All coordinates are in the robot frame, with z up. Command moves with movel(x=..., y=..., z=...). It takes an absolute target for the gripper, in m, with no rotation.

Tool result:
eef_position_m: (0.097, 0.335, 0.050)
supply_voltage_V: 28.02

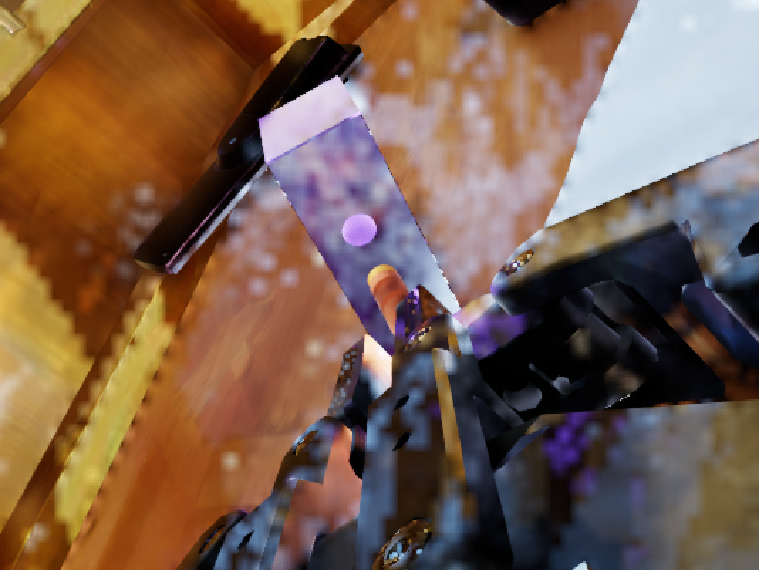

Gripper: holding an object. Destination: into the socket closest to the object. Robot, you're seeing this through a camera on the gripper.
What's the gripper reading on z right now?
0.050 m

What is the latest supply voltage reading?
28.02 V
